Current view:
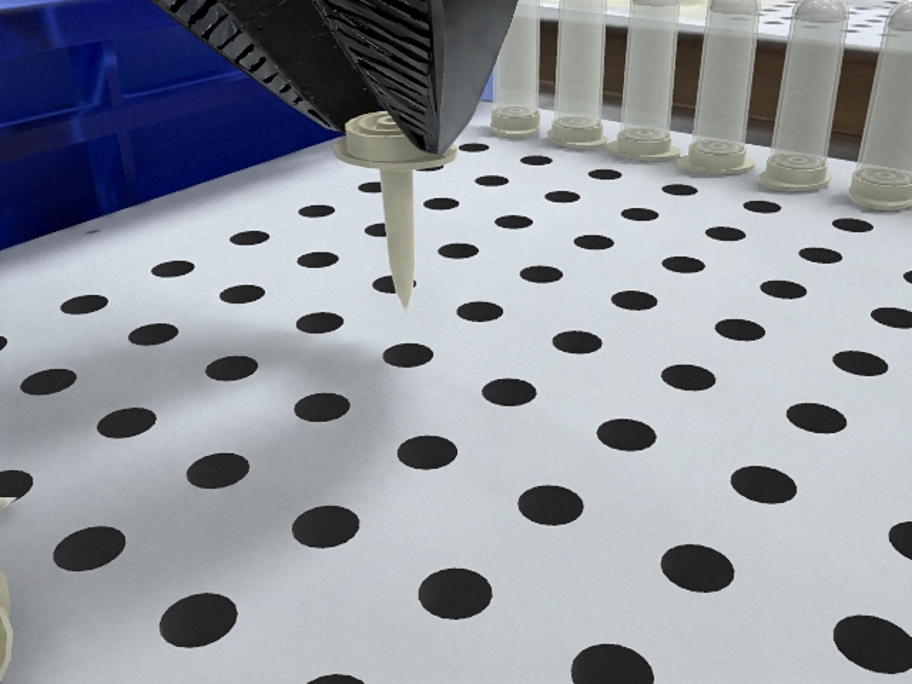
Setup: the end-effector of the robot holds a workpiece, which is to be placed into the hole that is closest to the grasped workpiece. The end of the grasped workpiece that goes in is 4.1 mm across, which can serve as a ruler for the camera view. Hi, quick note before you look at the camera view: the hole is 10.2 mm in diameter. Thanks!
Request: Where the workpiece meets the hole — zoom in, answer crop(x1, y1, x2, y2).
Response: crop(290, 140, 550, 400)
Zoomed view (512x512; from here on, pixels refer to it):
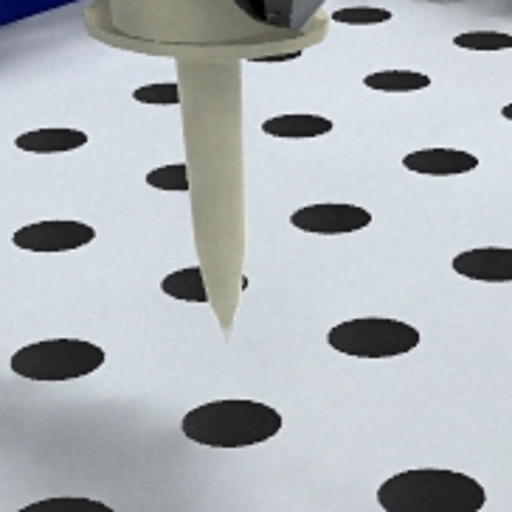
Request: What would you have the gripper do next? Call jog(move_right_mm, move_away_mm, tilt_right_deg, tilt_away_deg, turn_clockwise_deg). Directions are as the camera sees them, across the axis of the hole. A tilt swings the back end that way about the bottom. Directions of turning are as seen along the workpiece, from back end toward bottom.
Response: jog(0.1, 0.2, 1, 1, 0)
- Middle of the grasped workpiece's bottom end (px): (227, 344)
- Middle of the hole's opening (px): (231, 423)
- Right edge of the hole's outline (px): (282, 420)
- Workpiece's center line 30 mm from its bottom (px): (207, 53)
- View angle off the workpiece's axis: 63°
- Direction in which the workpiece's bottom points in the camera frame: [0.04, 0.88, 0.48]
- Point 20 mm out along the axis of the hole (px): (224, 241)
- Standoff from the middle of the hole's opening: 9.0 mm
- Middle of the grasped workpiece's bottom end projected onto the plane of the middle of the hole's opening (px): (230, 424)
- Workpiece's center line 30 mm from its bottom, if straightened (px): (215, 52)
